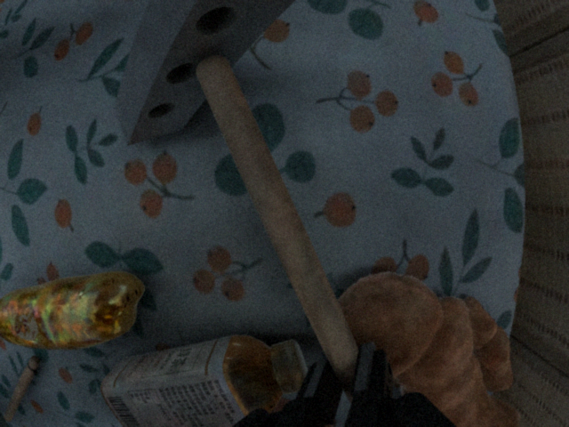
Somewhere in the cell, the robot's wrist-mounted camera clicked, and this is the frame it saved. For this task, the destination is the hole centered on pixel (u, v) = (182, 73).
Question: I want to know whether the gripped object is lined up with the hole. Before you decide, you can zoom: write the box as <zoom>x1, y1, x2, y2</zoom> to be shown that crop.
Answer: <zoom>140, 0, 310, 170</zoom>
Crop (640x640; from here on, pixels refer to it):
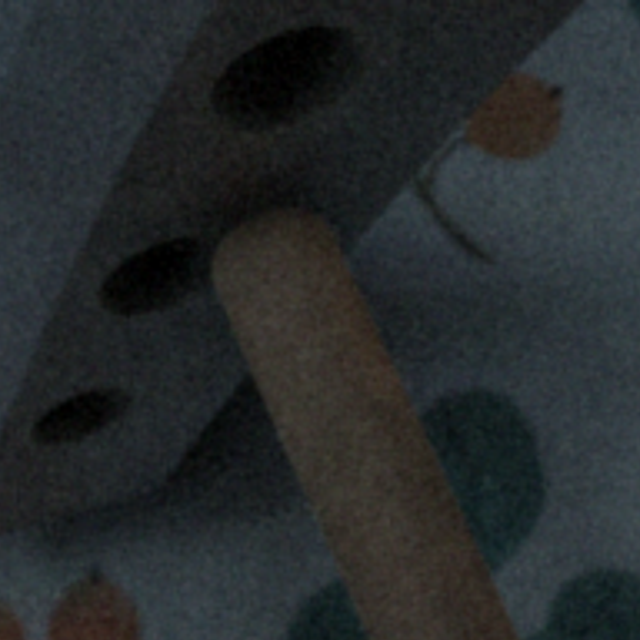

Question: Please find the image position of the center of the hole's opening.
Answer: [160, 277]

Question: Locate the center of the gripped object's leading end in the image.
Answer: [259, 229]

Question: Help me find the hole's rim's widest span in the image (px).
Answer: 136 px

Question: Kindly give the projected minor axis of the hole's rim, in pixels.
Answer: 60 px

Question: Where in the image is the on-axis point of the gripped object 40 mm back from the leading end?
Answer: [380, 496]

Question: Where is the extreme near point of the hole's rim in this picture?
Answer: [145, 249]

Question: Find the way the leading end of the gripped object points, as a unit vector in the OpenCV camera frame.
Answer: [-0.42, -0.91, -0.07]

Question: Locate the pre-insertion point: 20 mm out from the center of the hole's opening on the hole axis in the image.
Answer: [212, 405]

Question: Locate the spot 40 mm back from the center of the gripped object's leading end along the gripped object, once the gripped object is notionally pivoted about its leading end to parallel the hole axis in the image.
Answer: [377, 499]

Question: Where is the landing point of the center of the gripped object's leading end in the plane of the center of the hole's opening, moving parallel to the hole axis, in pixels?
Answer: [256, 222]

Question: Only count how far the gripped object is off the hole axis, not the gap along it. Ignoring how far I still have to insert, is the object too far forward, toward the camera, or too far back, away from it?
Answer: It's too far forward.

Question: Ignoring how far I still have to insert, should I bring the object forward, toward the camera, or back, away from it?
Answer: I should bring it back.

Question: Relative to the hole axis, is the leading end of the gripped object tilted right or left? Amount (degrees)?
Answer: 0°

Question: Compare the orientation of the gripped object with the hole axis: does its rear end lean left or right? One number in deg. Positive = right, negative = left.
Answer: 0
